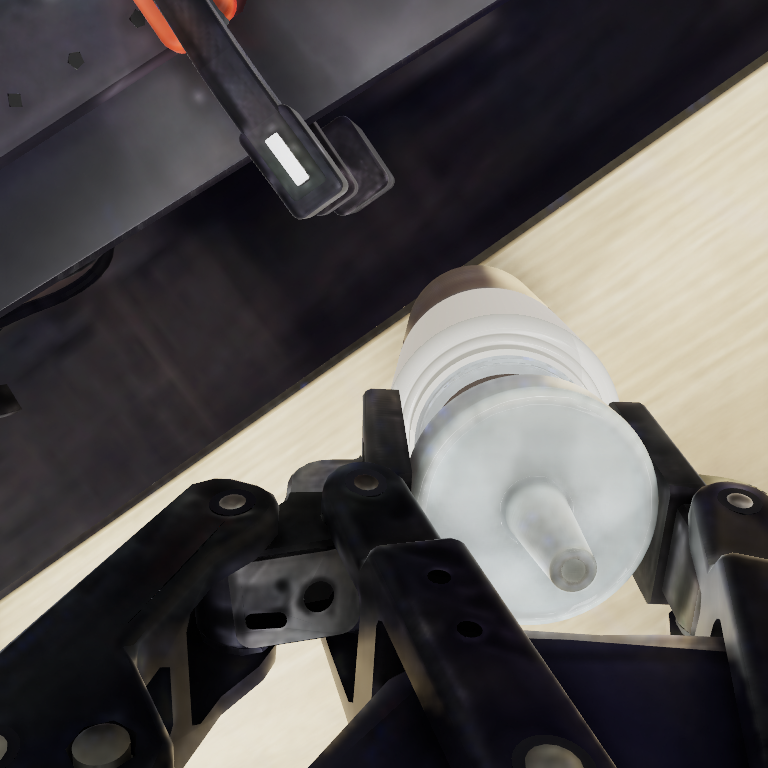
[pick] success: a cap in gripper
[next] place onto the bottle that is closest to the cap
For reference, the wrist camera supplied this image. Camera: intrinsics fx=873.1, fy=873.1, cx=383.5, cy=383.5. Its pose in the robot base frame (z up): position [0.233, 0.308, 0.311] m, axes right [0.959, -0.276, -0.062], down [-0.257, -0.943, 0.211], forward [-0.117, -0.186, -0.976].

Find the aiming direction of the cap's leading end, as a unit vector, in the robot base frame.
[-0.11, 0.01, -0.99]

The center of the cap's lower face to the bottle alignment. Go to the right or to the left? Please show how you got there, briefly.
Leading end at (522, 489), bottle at (507, 452)
Gap along the axis ≈ 18.2 mm
Pushed straight on, it lands at (513, 458)
Its miss has a component of 4.0 px to the right
Scale that way ≈ 5.33 px/mm
Offset = 4.0 / 5.33 = 0.8 mm
Answer: Left

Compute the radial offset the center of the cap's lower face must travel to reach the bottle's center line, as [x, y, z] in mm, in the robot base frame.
[-0.8, 1.5, 0.0]

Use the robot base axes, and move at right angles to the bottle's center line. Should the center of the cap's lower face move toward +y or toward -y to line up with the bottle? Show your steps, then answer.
Move to the right ≈ -0.8 mm, along [1.00, 0.01, 0.00]
Move further from the camera ≈ -1.5 mm, along [0.01, -1.00, 0.00]
y: -0.8 × 0.01 + -1.5 × -1.0 = 1.5 mm
Answer: +y

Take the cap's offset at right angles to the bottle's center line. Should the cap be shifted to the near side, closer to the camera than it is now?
Yes

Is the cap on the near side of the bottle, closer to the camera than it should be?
No

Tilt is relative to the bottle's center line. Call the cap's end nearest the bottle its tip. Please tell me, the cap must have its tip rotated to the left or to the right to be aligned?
To the right.

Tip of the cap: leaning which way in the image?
Left

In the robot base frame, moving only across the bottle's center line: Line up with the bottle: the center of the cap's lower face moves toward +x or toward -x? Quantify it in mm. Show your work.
Move to the right ≈ -0.8 mm, along [1.00, 0.01, 0.00]
Move further from the camera ≈ -1.5 mm, along [0.01, -1.00, 0.00]
x: -0.8 × 1.0 + -1.5 × 0.01 = -0.8 mm
Answer: -x, 0.8 mm
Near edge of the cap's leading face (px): (492, 378)
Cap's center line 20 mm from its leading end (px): (550, 532)
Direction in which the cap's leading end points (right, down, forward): [-0.05, -0.19, 0.98]
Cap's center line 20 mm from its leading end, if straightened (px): (535, 534)
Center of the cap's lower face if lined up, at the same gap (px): (516, 482)
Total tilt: 6°
